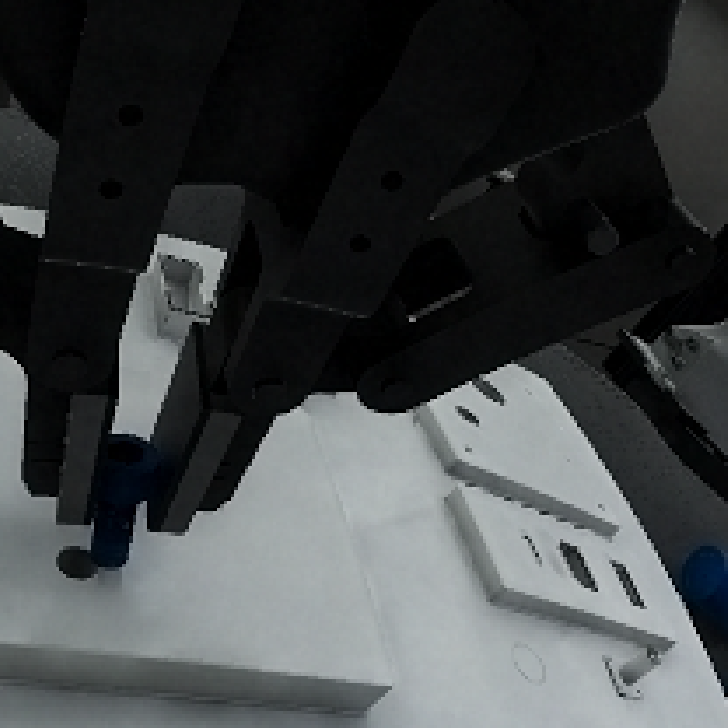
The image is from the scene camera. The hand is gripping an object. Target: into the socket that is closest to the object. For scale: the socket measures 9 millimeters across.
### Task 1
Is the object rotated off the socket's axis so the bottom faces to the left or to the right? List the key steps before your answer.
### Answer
Bottom at (108, 557)
20 mm back along its center line: (121, 486)
If it were straight, that would be at (133, 490)
The difference has a component of 12.9 px to the left
At about 5.16 px/mm, that's 12.9 / 5.16 = 2.5 mm
Its tail end leans asin(2.5 / 20) = 7° that way, so its bottom points to the right
Answer: right
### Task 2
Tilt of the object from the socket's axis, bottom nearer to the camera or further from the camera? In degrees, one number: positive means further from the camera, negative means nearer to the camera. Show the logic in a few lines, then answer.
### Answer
Bottom at (108, 557)
20 mm back along its center line: (121, 486)
If it were straight, that would be at (133, 490)
The difference has a component of 0.5 px further from the camera
At about 3.27 px/mm, that's 0.5 / 3.27 = 0.2 mm
Its tail end leans asin(0.2 / 20) = 1° that way, so its bottom points nearer to the camera
Answer: -1
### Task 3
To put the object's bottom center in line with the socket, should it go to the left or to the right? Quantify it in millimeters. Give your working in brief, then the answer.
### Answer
Bottom at (108, 557), socket at (77, 562)
Gap along the axis ≈ 1.4 mm
Pushed straight in, it lands at (107, 561)
Its miss has a component of 27.5 px to the right
Scale that way ≈ 4.65 px/mm
Offset = 27.5 / 4.65 = 5.9 mm
Answer: left, 5.9 mm
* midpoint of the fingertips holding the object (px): (124, 469)
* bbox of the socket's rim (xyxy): [57, 546, 98, 578]
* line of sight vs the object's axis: 45°
